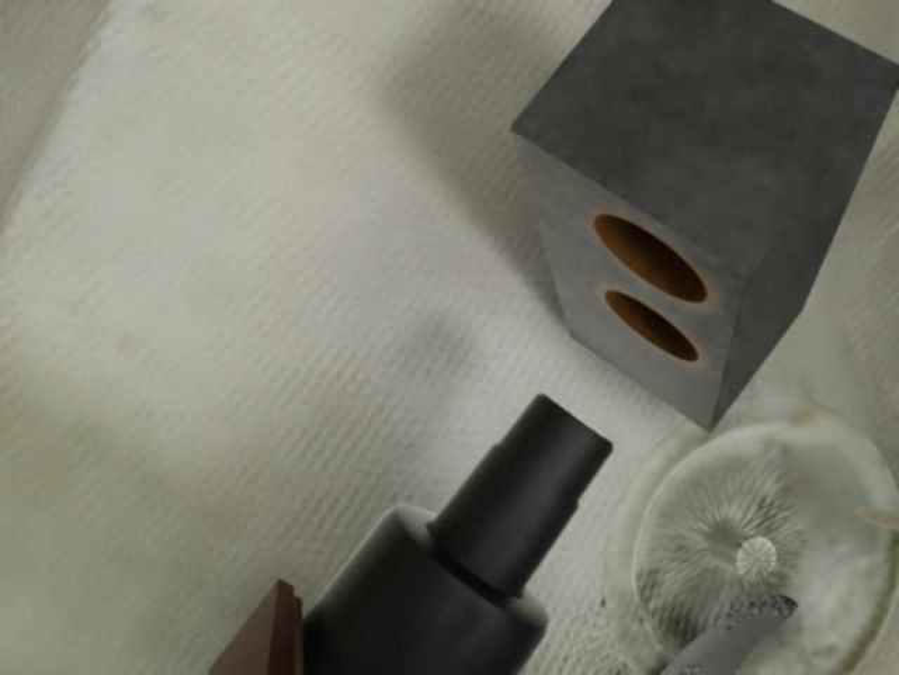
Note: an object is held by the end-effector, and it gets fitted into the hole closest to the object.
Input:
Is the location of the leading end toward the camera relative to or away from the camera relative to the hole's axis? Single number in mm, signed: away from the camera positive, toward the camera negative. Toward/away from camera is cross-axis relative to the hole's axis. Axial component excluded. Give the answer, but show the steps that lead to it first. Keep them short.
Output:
Leading end at (577, 417), hole at (650, 326)
Gap along the axis ≈ 24.1 mm
Pushed straight in, it lands at (655, 316)
Its miss has a component of 11.2 px toward the camera
Scale that way ≈ 1.33 px/mm
Offset = 11.2 / 1.33 = 8.4 mm
Answer: -8.4
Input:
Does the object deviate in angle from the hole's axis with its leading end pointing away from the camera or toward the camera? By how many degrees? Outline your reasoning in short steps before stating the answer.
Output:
If it were straight, the object would be seen about 83° from end-on
It's seen about 92° from end-on
Its rear end leans 92 - 83 = 9° away from the camera, so its leading end points toward the camera
Answer: Toward, 9 degrees
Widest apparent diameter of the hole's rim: 114 px
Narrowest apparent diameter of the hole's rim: 28 px
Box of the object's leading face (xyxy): [539, 389, 616, 445]
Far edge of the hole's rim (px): (642, 336)
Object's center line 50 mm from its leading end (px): (419, 634)
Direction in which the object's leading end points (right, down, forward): [0.58, -0.81, -0.04]
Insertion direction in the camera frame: [0.62, -0.78, 0.11]
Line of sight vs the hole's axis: 76 degrees
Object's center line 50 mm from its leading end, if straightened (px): (408, 638)
